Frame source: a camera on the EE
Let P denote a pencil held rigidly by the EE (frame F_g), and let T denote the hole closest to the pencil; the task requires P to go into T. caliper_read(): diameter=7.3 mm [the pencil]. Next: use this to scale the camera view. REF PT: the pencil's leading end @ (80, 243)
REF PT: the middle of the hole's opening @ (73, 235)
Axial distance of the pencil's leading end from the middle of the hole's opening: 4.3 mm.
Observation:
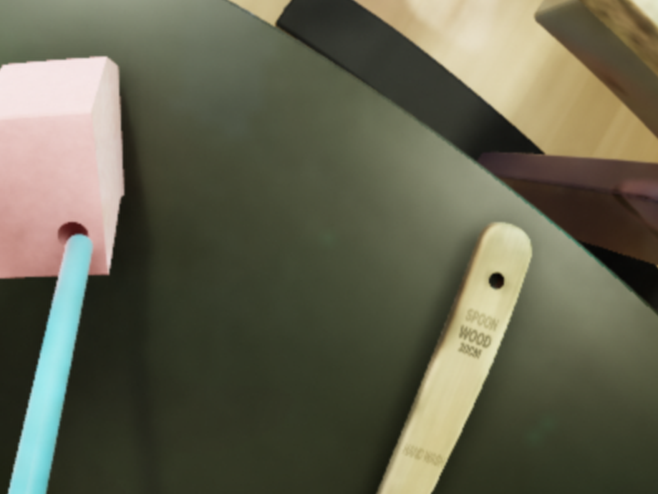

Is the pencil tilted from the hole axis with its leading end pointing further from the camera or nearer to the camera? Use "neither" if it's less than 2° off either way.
Nearer
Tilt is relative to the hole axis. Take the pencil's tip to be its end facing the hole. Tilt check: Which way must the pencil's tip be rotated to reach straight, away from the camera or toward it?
The tip must be rotated 6° away from the camera.
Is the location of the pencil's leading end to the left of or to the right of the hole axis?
Right
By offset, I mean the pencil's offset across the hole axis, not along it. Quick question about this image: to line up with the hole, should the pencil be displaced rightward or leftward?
It should be displaced leftward.
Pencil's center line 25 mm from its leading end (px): (67, 301)
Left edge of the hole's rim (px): (57, 232)
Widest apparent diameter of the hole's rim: 31 px
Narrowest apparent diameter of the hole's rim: 27 px
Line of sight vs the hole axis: 29°
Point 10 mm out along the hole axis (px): (68, 253)
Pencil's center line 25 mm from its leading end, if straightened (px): (69, 292)
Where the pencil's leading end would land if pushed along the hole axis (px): (81, 236)
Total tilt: 6°
